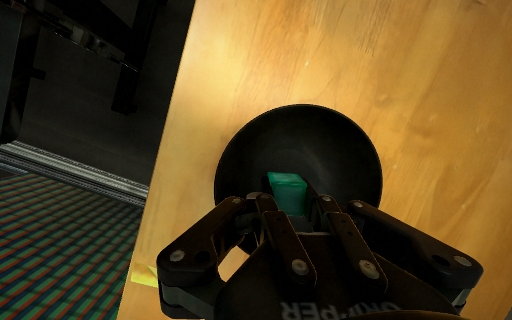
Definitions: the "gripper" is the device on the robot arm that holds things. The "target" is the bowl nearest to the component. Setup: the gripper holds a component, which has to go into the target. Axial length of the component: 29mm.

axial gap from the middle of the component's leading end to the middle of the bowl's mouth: 10 mm
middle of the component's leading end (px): [280, 186]
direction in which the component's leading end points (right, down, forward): [-0.05, -0.20, 0.98]
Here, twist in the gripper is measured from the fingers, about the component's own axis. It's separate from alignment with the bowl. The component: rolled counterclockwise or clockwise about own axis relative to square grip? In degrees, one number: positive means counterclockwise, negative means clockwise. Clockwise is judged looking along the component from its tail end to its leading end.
-1.7
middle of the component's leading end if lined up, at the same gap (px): [303, 195]
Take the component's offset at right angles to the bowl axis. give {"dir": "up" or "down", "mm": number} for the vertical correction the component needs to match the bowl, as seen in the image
{"dir": "down", "mm": 9}
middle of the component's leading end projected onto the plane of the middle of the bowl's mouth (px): [279, 183]
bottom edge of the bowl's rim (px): [296, 266]
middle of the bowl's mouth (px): [299, 192]
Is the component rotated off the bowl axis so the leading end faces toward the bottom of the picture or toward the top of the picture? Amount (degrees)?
2.3 degrees up
